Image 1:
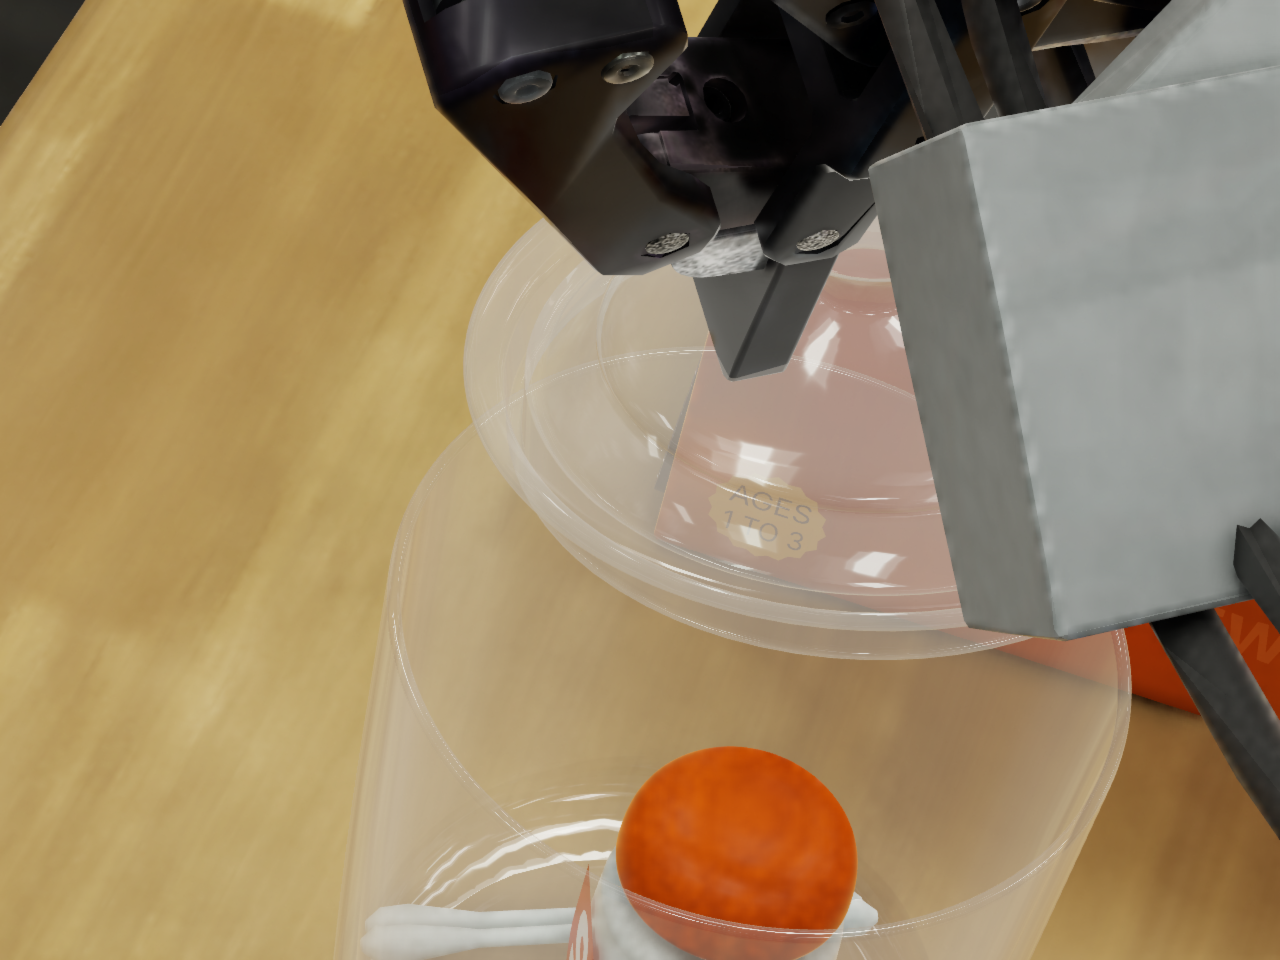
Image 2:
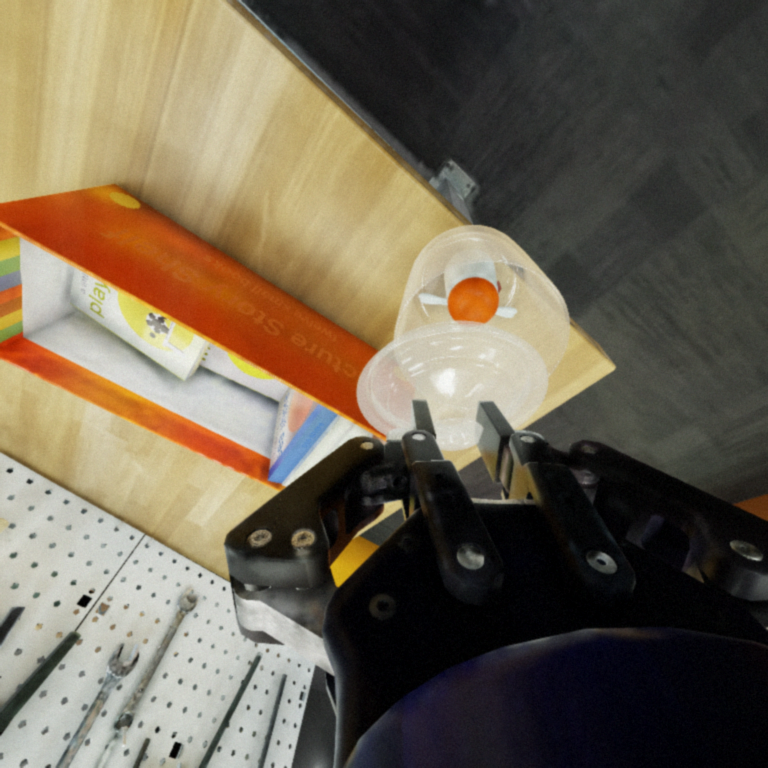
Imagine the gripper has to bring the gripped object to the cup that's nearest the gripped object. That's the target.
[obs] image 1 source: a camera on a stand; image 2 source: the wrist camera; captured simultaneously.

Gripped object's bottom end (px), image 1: [858, 431]
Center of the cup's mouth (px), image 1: [763, 627]
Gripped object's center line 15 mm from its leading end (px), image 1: [865, 330]
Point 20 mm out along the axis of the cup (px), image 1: [796, 518]
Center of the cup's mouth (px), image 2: [477, 344]
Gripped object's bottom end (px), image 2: [447, 383]
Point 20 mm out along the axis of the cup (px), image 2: [482, 365]
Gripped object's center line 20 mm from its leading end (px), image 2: [451, 413]
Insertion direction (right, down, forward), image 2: [0.12, -0.59, 0.80]
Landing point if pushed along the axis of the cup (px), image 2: [446, 367]
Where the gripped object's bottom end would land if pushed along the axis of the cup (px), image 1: [834, 509]

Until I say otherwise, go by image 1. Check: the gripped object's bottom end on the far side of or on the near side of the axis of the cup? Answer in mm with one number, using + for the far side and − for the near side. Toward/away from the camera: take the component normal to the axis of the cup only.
21.2

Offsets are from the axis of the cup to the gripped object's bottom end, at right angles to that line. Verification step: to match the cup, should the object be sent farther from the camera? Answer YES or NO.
NO

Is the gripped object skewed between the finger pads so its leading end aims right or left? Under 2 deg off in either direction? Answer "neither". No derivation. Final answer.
neither

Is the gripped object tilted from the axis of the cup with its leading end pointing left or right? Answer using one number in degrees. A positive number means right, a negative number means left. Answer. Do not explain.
10.7

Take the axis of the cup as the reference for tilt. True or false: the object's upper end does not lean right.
true

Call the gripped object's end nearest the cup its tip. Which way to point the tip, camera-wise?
Away from the camera.

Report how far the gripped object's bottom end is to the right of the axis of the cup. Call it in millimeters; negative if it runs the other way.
3.9

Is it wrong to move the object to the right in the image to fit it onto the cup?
Yes

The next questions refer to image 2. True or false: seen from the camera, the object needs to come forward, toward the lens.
True
